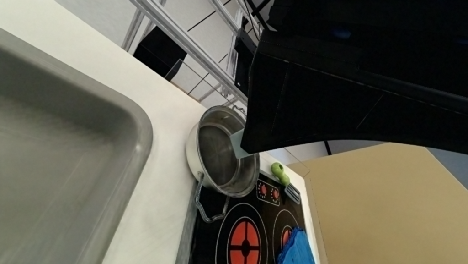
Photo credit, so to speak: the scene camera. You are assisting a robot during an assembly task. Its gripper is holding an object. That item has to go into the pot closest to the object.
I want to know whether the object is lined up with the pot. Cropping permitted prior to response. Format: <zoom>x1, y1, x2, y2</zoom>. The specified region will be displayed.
<zoom>130, 54, 340, 264</zoom>
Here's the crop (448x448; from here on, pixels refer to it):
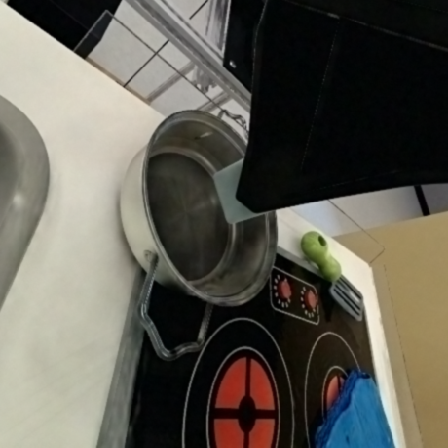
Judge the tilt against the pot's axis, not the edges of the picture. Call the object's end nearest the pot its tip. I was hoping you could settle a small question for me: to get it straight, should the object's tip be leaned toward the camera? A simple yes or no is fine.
Yes
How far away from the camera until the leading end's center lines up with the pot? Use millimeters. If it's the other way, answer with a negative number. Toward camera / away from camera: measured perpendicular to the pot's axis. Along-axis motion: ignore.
7
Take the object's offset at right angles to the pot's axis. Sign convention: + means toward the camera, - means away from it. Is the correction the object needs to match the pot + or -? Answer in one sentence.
The correction is -.
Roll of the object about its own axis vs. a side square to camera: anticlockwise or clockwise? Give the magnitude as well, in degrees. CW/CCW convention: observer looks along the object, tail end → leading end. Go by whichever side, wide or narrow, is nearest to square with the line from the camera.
6.1 deg clockwise
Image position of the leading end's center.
x=235, y=196
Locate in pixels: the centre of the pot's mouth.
x=223, y=199
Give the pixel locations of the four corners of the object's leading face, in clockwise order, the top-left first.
x=209, y=174, x=243, y=169, x=258, y=215, x=226, y=226
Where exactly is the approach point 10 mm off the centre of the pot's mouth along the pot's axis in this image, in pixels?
x=238, y=193
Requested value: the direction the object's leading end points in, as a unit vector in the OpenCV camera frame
[-0.65, 0.35, 0.67]
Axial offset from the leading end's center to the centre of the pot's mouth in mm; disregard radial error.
13 mm
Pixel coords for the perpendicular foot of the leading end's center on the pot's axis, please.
x=242, y=192
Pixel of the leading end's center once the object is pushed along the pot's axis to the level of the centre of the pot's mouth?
x=216, y=203
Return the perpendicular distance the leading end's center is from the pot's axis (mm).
7
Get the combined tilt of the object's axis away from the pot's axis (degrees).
6.9
